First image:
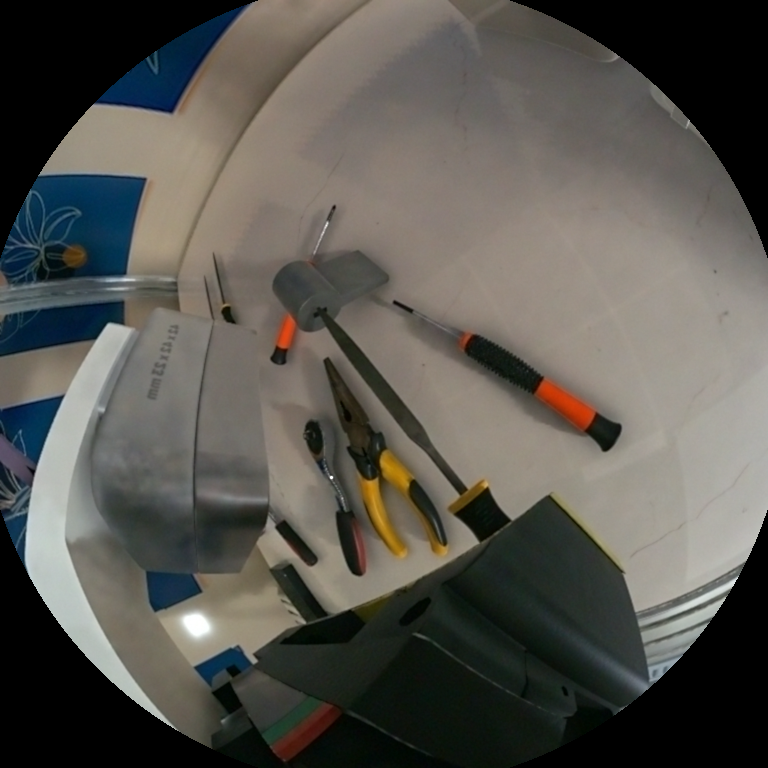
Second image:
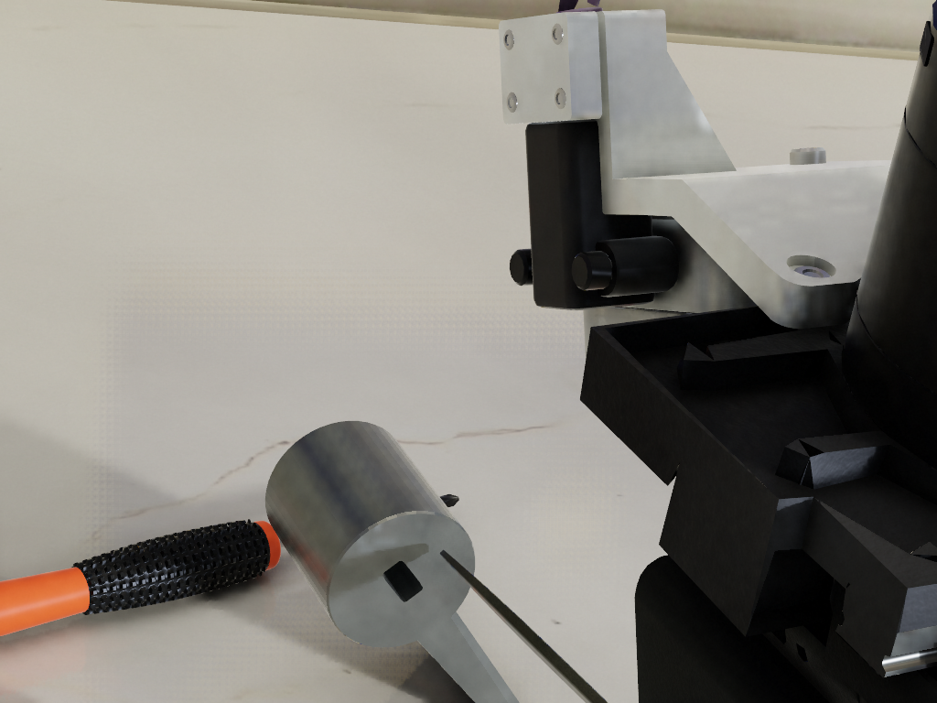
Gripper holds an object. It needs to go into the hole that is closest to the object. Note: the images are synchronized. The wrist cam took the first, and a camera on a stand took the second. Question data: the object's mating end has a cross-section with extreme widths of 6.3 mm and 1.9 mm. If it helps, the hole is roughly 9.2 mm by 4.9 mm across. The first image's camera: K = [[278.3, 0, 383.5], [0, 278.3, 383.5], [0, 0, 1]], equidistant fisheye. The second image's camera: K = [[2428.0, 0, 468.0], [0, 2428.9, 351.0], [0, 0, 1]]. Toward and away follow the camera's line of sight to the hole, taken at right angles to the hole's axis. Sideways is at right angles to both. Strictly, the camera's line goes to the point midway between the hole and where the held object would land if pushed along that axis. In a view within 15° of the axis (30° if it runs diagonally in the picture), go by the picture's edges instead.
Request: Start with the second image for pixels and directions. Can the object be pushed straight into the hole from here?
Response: Not yet. Swing the object's rear end 5.7° left and 4.1° away from the camera, pivoting on its leading end. Move the object 9.3 mm left and 3.1 mm away from the camera. Then slide it straight in.
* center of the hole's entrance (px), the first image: (320, 312)
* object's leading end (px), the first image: (317, 307)
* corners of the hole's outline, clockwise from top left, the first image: (313, 313), (326, 306), (327, 311), (314, 318)
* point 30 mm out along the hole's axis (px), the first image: (349, 346)
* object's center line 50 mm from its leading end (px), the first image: (367, 370)
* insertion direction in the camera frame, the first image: [-0.62, -0.72, 0.32]
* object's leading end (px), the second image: (443, 553)
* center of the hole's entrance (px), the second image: (402, 581)
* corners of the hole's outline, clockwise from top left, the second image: (380, 574), (401, 559), (424, 588), (404, 603)
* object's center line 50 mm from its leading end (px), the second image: (570, 677)
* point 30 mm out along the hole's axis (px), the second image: (465, 671)
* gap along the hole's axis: 4.0 mm
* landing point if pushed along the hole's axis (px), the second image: (435, 542)
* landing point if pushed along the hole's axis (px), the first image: (314, 303)
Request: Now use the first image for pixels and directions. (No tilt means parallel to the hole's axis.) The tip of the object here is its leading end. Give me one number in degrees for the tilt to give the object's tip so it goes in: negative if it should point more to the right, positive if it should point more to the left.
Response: +1.7°
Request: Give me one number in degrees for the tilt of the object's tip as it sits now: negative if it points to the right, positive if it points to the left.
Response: -1.7°
